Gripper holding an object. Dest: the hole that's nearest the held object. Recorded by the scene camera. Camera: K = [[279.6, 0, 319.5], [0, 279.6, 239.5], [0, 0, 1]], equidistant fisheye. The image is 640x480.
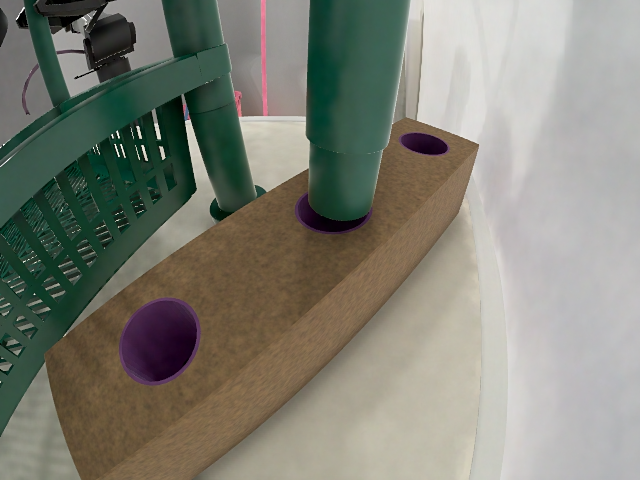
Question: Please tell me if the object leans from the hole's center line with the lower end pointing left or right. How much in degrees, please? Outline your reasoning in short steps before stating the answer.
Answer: Lower end at (340,200)
50 mm back along its center line: (359,13)
If it were straight, that would be at (336,12)
The difference has a component of 23.2 px right
At about 4.88 px/mm, that's 23.2 / 4.88 = 4.8 mm
Its rear end leans asin(4.8 / 50) = 6° that way, so its lower end points left
=> Left, 6 degrees

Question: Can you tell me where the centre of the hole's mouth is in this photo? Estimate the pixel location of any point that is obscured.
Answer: (333,206)

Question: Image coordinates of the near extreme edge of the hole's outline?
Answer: (333,232)

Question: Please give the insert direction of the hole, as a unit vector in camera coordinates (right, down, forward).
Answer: [0.05, 0.70, 0.72]

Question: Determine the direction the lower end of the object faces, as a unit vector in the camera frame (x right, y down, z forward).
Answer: [-0.05, 0.71, 0.70]

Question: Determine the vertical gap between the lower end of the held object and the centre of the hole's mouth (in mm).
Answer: 3.3 mm

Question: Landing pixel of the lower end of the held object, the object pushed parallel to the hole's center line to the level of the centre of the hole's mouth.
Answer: (340,209)
